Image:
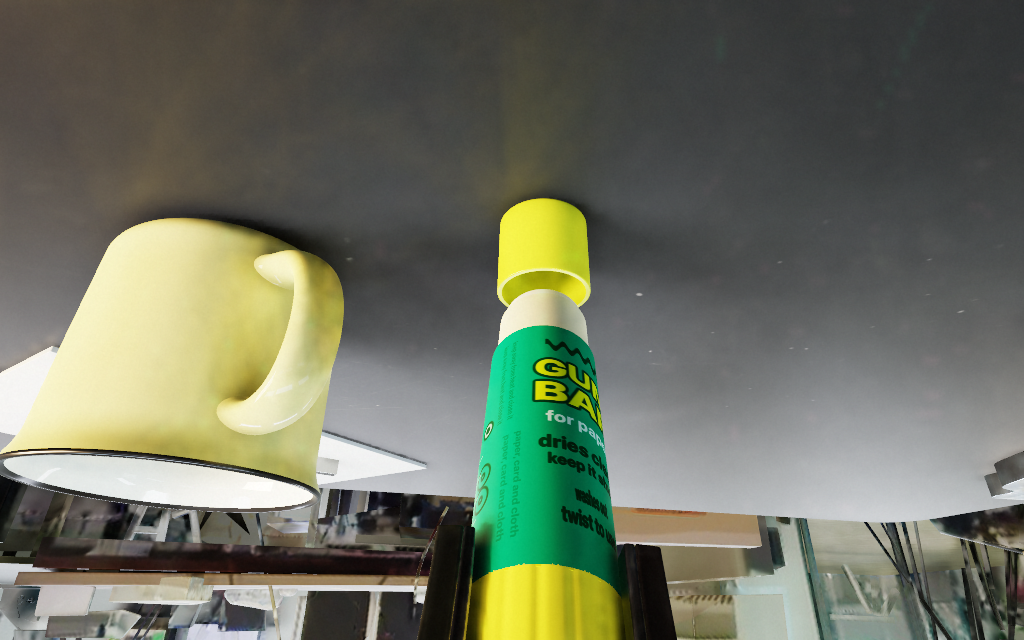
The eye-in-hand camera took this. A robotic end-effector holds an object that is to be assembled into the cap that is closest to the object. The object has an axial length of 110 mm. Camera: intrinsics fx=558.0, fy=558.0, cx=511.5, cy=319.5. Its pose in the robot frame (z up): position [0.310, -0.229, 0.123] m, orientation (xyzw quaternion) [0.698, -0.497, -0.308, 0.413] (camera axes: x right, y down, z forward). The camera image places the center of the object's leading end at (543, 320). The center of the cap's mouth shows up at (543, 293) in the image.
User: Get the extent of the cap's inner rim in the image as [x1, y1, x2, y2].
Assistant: [501, 270, 585, 313]
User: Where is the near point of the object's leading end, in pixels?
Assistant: (543, 287)
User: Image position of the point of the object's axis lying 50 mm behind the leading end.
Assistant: (542, 434)
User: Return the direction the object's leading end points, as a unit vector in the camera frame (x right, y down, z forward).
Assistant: [0.05, -0.57, 0.82]
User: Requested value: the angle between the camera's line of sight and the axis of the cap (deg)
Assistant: 59°
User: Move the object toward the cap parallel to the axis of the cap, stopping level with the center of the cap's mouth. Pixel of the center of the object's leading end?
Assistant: (543, 294)
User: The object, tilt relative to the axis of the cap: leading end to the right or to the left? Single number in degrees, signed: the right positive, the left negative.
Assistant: 0
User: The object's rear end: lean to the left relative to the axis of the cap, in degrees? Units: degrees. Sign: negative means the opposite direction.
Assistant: 0
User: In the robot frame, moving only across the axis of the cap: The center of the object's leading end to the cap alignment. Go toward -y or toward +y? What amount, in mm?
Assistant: 0.0 mm
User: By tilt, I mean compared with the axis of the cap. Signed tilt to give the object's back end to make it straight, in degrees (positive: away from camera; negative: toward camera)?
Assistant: +27°
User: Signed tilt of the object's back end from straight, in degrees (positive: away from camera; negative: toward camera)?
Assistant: -27°
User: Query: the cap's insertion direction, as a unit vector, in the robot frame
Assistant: [0.00, 0.00, -1.00]
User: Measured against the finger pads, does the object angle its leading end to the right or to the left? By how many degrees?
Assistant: 0°
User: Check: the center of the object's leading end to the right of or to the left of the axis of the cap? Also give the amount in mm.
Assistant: left, 0.2 mm
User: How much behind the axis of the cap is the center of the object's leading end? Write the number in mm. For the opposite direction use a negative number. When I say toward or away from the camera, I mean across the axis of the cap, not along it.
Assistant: 0.5
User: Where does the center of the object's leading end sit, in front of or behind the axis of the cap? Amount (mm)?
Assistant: behind, 0.5 mm
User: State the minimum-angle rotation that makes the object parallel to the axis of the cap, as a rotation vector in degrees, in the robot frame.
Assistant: [10, -25, 0]
